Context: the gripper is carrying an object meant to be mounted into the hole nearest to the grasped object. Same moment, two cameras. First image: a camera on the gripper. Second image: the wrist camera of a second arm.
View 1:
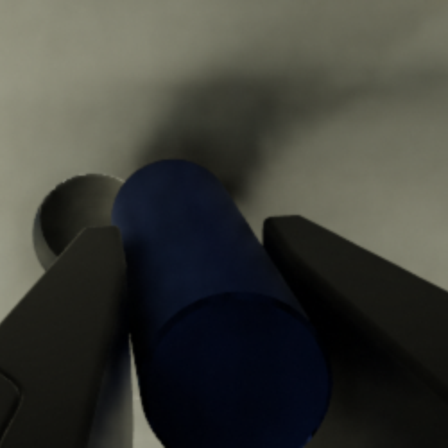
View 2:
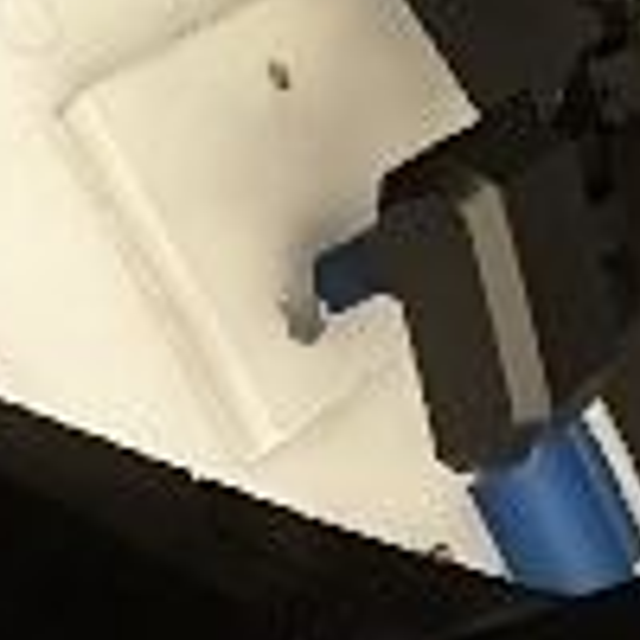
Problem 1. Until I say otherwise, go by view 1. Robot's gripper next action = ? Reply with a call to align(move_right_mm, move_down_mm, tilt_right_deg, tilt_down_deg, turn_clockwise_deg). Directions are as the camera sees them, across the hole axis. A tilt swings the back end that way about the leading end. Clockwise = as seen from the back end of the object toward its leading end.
align(-10.6, 3.2, -2, -7, 0)
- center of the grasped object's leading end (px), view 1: (171, 217)
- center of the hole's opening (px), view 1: (93, 234)
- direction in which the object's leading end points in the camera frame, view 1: [-0.02, -0.13, 0.99]
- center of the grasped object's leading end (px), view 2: (330, 283)
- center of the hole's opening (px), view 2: (301, 313)
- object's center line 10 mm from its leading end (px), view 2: (356, 270)
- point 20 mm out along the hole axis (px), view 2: (348, 279)
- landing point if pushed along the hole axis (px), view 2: (319, 291)
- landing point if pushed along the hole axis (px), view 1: (169, 211)
